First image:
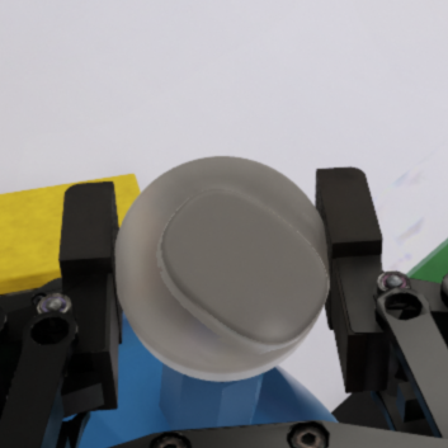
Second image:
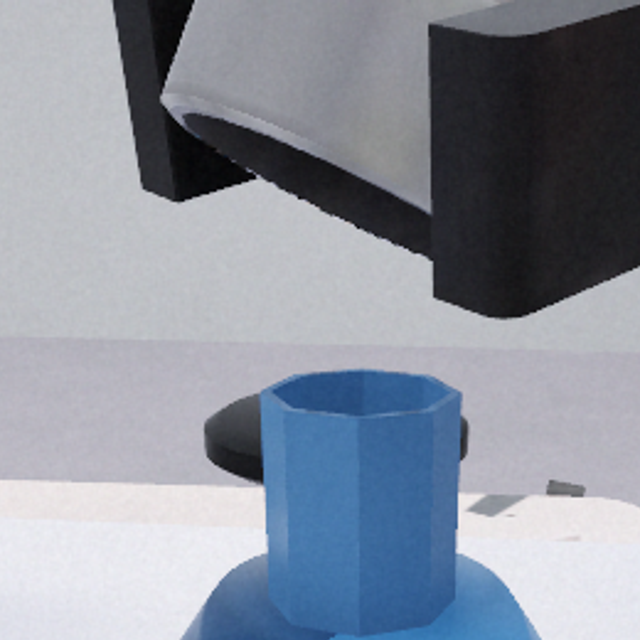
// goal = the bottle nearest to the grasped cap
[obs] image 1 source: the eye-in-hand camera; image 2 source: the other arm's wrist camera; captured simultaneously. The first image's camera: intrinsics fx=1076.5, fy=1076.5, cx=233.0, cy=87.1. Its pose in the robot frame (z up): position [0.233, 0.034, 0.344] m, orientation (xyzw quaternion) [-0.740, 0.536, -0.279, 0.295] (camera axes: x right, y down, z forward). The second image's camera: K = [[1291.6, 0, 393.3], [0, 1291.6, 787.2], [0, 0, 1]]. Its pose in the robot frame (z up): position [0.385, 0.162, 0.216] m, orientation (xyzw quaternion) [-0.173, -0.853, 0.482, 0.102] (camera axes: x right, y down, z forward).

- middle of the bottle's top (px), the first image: [218, 341]
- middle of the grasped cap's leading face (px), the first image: [222, 276]
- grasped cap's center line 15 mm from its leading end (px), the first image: [222, 257]
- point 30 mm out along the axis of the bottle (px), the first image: [235, 228]
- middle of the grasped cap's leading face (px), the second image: [349, 201]
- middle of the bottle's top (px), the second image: [360, 391]
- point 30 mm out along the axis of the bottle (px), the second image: [357, 6]
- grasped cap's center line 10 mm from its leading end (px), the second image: [397, 79]
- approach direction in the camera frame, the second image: [-0.01, 0.86, 0.51]
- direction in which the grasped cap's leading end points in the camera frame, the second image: [-0.40, 0.88, 0.25]
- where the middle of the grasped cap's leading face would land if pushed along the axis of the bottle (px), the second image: [351, 396]
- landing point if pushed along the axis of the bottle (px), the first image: [213, 333]
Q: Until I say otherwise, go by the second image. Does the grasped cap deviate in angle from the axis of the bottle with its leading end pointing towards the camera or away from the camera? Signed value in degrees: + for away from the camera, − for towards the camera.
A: -14
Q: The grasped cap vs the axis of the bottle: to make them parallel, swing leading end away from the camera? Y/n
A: yes
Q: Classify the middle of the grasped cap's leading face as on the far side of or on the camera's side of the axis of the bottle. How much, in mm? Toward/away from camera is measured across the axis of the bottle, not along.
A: 1.6 mm to the camera's side
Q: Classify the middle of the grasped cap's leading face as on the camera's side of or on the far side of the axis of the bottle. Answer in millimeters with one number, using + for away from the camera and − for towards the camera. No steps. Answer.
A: -1.6
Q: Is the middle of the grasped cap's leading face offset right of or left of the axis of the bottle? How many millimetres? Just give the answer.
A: 0.8 mm left
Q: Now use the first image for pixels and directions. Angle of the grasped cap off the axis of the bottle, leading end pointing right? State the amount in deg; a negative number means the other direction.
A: 1
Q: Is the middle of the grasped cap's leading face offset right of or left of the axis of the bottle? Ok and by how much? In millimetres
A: 0.9 mm left
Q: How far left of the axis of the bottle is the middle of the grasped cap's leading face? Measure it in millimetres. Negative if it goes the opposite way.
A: 0.9
